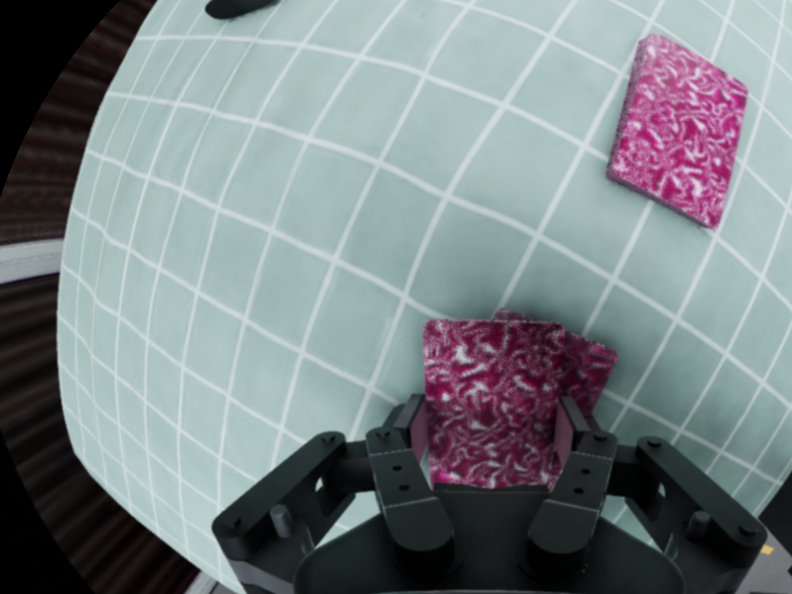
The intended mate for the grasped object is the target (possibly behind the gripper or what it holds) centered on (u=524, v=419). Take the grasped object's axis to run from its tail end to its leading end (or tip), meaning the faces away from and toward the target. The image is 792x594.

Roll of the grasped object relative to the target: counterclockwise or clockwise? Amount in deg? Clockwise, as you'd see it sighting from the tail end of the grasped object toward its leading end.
counterclockwise, 19 degrees
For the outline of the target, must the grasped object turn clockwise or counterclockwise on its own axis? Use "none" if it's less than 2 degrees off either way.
clockwise
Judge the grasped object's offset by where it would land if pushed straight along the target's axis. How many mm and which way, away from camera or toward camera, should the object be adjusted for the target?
5.0 mm away from the camera.
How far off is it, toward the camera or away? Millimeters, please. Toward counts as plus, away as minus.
+5.0 mm
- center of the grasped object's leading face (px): (491, 417)
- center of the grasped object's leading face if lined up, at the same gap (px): (525, 422)
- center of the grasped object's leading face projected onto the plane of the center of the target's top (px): (491, 414)
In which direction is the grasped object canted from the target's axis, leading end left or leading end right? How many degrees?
right, 1 degree
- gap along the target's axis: 3.2 mm
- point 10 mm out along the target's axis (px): (527, 429)
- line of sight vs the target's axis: 26 degrees
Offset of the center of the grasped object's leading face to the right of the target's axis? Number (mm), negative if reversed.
-15.0
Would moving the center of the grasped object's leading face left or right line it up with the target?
right
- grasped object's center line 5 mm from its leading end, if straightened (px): (491, 422)
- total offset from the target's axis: 15.8 mm
